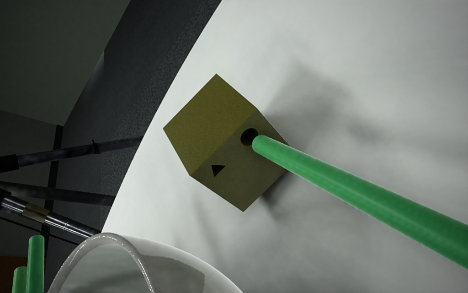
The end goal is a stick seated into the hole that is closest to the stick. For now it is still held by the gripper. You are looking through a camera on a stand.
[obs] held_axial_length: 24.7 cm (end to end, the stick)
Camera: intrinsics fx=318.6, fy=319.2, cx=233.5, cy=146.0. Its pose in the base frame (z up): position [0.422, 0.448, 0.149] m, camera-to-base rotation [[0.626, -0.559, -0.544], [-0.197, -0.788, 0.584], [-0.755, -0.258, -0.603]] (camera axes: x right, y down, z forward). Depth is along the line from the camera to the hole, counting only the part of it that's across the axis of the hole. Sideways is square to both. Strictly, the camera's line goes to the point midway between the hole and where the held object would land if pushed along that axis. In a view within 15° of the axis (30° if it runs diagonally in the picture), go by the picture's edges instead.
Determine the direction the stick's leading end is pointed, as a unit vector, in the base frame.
[-0.59, 0.79, -0.15]
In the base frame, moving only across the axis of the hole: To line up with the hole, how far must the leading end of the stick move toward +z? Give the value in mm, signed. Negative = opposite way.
-1
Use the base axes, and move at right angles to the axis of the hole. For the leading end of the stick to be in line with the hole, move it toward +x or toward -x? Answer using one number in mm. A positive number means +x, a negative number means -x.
-1
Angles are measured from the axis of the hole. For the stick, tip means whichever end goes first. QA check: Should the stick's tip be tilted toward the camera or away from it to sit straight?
The tip should be tilted 13° toward the camera.
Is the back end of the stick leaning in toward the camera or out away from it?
toward
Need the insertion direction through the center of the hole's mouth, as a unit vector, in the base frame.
[-0.40, 0.92, 0.00]
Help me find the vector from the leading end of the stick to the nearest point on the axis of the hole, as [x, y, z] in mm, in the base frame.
[-1.5, -0.6, -0.7]
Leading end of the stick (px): (260,143)
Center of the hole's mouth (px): (249,137)
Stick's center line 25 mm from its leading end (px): (294,161)
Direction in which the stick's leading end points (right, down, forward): [-0.41, -0.25, 0.87]
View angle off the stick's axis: 33°
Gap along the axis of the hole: 9 mm
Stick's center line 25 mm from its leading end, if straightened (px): (293,177)
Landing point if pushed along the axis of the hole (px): (250,133)
